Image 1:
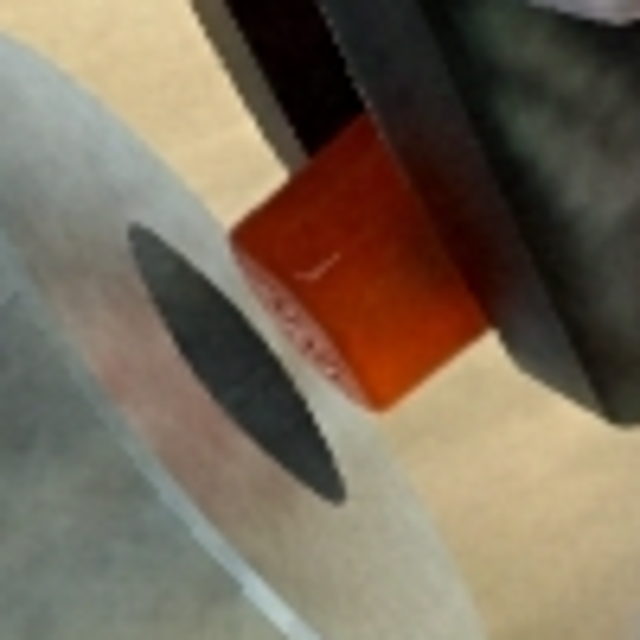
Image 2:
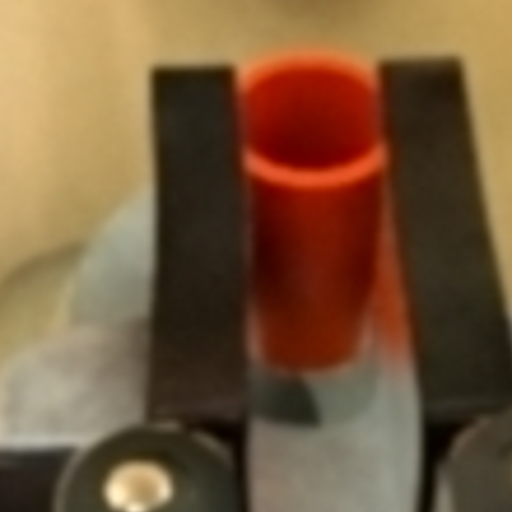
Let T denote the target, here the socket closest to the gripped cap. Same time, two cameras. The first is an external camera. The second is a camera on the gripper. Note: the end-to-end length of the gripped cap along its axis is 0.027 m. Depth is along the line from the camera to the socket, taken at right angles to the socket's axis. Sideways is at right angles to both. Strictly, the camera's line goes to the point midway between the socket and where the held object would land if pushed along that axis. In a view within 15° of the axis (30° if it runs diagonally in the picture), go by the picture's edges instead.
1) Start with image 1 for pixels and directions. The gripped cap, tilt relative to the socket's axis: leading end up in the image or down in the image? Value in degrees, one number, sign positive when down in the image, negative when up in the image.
2
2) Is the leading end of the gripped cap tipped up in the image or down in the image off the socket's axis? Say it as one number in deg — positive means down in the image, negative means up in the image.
2
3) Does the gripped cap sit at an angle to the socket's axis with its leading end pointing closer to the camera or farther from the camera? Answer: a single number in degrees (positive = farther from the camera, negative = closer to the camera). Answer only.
-19
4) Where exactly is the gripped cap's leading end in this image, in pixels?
[297, 329]
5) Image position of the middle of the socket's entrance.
[238, 362]
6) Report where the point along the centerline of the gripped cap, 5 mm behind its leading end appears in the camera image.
[377, 264]
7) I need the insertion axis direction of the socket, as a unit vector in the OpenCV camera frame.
[-0.79, 0.60, 0.16]
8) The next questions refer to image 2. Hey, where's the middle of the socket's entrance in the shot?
[296, 351]
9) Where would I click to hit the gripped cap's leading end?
[307, 330]
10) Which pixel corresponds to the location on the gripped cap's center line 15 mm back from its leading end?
[309, 220]
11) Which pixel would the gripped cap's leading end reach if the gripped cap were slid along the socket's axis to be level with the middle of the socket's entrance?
[296, 346]
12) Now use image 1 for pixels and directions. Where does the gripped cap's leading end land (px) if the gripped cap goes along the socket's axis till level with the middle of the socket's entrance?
[245, 368]
